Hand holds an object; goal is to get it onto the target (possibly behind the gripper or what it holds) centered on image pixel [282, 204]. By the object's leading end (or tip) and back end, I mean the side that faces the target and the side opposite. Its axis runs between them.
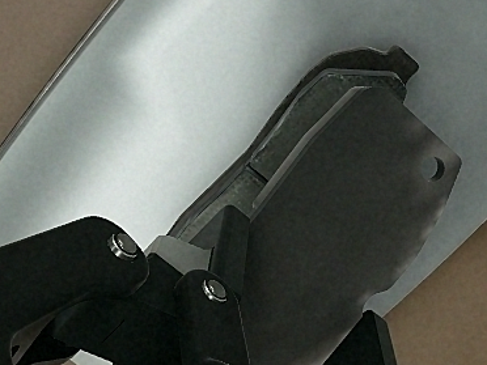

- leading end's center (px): (281, 229)
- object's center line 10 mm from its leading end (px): (288, 238)
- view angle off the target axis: 24.7°
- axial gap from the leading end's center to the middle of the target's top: 25.9 mm
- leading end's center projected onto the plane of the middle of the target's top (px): (284, 190)
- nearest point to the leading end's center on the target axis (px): (279, 244)

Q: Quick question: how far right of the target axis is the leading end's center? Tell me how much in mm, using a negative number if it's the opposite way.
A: 0.1

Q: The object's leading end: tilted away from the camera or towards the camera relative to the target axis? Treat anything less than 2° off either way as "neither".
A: away

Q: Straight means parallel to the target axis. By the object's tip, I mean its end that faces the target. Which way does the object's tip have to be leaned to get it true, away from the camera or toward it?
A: Toward

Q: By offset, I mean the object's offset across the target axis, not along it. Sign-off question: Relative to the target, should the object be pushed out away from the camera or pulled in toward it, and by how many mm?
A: Out away from the camera, 4.7 mm

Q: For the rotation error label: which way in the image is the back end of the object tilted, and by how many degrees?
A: Right, 11.5°

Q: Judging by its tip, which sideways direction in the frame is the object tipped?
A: Left
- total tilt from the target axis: 18.2°
